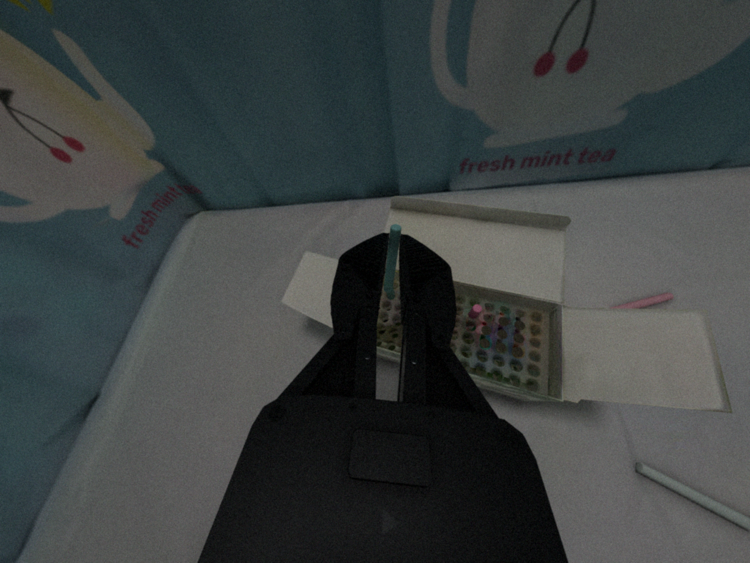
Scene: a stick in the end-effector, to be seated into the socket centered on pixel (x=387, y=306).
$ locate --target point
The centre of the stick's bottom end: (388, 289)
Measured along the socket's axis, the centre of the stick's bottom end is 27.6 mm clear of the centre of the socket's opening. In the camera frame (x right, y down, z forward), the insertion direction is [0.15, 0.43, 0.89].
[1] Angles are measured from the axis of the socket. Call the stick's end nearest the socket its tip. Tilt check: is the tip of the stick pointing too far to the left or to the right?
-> left

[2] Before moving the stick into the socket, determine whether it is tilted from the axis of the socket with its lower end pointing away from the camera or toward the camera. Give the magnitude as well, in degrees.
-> toward, 13°

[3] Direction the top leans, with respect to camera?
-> Away from the camera.

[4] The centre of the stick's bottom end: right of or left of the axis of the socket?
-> right

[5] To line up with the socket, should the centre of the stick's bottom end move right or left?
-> left

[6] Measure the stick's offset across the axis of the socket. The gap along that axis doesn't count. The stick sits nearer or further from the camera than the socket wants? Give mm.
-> Further, 6.4 mm.
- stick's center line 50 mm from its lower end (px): (393, 248)
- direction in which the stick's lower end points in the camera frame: [-0.04, 0.66, 0.75]
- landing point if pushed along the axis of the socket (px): (390, 299)
